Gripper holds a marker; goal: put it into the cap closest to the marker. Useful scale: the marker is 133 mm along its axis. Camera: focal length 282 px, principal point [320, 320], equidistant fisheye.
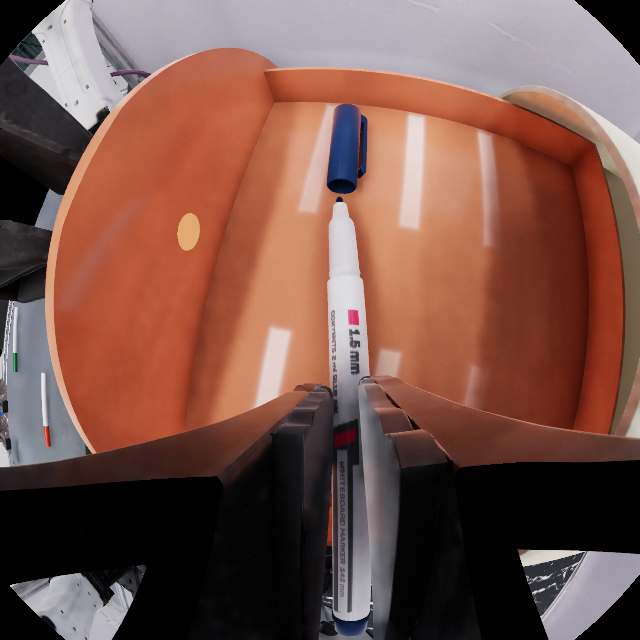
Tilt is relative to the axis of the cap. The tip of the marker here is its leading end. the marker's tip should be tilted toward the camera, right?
yes

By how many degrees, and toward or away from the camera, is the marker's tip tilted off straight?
14 degrees, away from the camera.

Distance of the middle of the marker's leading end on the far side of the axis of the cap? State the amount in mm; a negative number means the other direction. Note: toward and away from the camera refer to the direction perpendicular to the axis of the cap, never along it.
-4.7

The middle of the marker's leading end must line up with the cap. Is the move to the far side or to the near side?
Far side

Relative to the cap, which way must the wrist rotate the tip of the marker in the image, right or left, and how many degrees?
Right, 7 degrees

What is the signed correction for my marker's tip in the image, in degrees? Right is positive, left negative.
7°

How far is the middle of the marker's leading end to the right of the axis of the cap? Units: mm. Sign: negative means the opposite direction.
-0.5
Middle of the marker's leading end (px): [339, 196]
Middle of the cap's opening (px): [341, 186]
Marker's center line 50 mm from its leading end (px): [348, 344]
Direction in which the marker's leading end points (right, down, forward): [-0.01, -0.94, 0.34]
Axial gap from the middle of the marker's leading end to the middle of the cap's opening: 7.3 mm
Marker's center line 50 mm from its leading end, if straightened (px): [324, 348]
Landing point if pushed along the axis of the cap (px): [340, 179]
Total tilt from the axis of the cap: 16°
